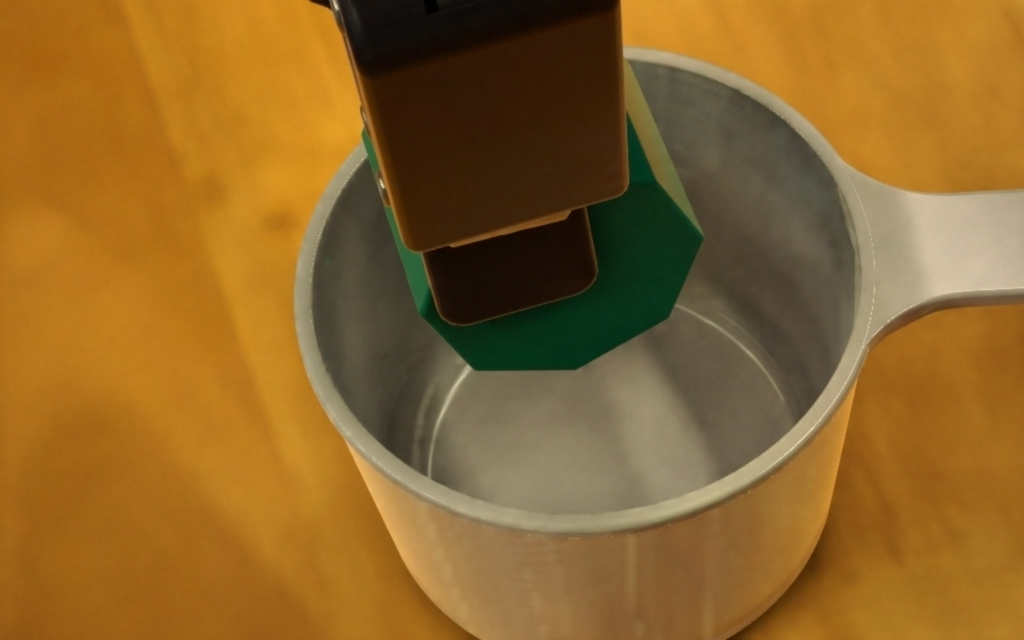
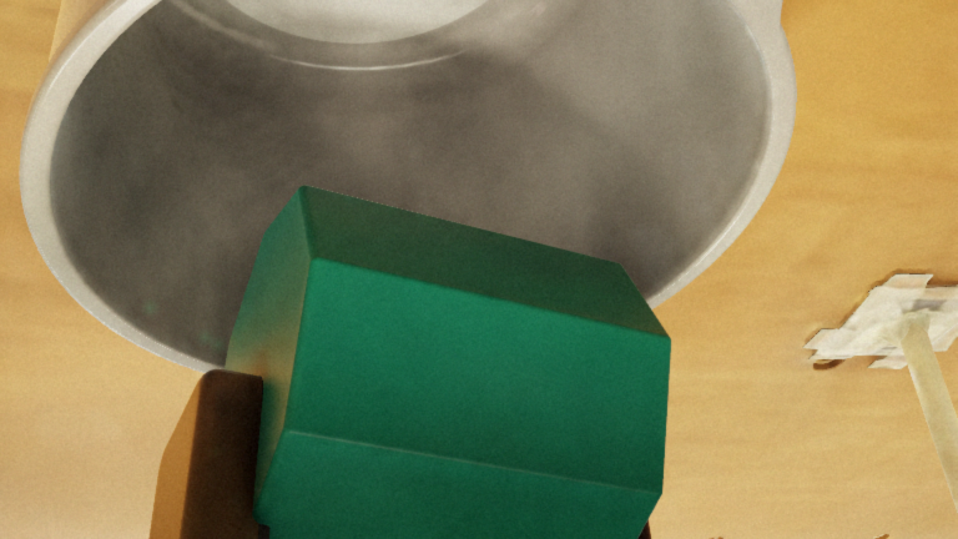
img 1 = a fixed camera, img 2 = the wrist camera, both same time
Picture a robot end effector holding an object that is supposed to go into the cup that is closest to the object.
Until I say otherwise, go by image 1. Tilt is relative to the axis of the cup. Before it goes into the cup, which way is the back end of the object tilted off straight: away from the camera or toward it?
The back end is tilted 3° away from the camera.

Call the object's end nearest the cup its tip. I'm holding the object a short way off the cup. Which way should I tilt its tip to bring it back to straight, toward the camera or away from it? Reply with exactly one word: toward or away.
away

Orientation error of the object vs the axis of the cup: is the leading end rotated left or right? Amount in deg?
right, 22°

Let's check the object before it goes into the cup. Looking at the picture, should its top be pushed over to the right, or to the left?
Right

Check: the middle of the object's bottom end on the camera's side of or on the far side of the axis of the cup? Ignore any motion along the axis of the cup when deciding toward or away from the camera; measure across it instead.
camera's side

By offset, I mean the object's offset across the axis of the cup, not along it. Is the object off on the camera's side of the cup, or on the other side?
the camera's side

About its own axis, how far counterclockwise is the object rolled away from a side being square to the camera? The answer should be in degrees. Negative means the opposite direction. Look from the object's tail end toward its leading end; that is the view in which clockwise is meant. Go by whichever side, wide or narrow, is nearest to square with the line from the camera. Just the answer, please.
-14
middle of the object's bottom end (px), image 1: [586, 254]
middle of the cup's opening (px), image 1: [584, 272]
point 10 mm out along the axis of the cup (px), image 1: [579, 234]
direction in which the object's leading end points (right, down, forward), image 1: [0.45, 0.51, 0.73]
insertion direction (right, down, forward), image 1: [0.09, 0.54, 0.83]
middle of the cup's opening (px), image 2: [426, 206]
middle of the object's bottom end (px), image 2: [443, 246]
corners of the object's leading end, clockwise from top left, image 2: [303, 177], [631, 260], [554, 300], [261, 232]
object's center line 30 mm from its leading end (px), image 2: [412, 517]
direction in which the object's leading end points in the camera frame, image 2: [0.10, -0.94, 0.33]
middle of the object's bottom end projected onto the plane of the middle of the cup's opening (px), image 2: [436, 204]
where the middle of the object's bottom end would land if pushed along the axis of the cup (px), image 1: [589, 276]
